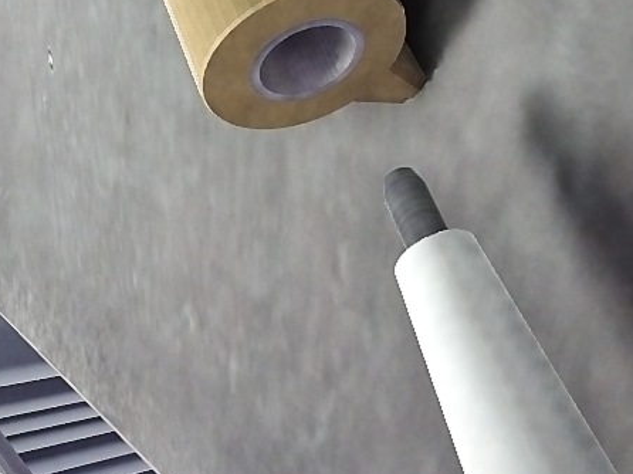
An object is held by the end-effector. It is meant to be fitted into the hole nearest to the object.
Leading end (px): [397, 176]
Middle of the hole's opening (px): [308, 61]
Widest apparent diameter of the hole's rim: 102 px
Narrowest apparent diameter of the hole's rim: 59 px
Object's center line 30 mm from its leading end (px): [491, 376]
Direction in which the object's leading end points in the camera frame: [-0.37, -0.71, 0.60]
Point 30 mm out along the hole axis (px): [393, 238]
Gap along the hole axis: 20.2 mm
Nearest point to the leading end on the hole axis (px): [363, 175]
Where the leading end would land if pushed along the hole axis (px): [341, 65]

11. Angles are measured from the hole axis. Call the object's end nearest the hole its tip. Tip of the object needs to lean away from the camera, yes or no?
No

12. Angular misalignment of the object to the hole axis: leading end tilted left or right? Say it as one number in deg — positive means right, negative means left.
2

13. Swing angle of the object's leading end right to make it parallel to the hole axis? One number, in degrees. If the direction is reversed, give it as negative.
-2

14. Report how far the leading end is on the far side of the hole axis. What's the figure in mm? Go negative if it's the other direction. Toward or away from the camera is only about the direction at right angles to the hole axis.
4.7

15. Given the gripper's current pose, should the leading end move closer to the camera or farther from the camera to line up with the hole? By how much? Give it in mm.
Closer, 4.7 mm

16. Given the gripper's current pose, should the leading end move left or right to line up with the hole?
Left

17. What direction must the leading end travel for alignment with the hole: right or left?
Left
